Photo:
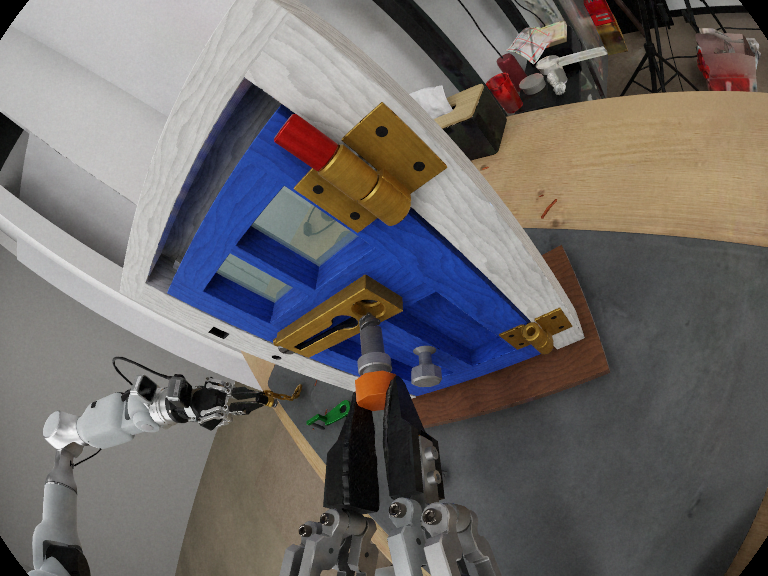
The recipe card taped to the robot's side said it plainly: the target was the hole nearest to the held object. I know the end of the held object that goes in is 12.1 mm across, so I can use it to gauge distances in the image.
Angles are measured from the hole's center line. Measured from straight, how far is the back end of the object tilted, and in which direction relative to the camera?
7°, toward the camera
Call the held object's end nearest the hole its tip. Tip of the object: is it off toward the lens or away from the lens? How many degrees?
Away from the lens, 7°
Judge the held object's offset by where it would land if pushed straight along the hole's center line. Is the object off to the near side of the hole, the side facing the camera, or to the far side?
far
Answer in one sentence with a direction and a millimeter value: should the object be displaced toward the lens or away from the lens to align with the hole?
It should be displaced 2 mm toward the lens.
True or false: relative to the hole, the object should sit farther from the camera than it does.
False
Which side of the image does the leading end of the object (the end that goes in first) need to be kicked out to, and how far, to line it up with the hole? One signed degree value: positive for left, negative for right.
-6°
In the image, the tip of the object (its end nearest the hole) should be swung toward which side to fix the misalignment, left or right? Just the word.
right
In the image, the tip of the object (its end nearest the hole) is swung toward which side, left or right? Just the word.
left
